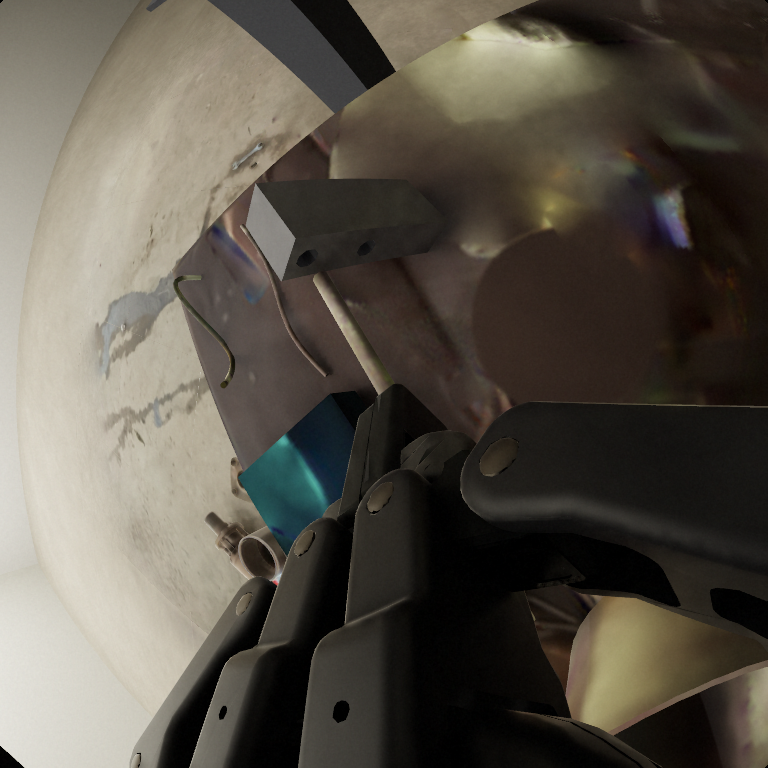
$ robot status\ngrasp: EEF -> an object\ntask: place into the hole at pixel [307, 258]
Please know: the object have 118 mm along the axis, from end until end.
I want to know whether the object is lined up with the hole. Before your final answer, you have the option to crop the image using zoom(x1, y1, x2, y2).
zoom(270, 220, 390, 340)
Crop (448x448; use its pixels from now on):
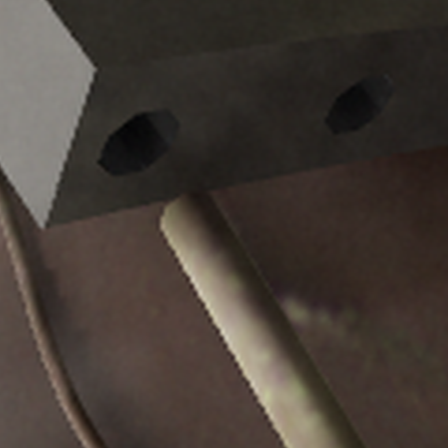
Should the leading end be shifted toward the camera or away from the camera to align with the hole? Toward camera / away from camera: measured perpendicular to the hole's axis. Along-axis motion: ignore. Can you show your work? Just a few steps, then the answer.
Leading end at (188, 214), hole at (139, 143)
Gap along the axis ≈ 3.2 mm
Pushed straight in, it lands at (171, 189)
Its miss has a component of 55.7 px away from the camera
Scale that way ≈ 6.24 px/mm
Offset = 55.7 / 6.24 = 8.9 mm
=> toward
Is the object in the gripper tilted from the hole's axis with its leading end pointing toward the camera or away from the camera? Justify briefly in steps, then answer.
If it were straight, the object would be seen about 59° from end-on
It's seen about 49° from end-on
Its tail end leans 59 - 49 = 10° toward the camera, so its leading end points away from the camera
=> away
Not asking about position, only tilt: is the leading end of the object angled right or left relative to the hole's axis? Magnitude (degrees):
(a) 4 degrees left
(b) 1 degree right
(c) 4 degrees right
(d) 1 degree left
c
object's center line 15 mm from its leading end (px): (258, 330)
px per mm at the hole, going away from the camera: 6.6
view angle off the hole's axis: 55 degrees
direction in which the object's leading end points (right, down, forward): [-0.47, -0.80, 0.38]
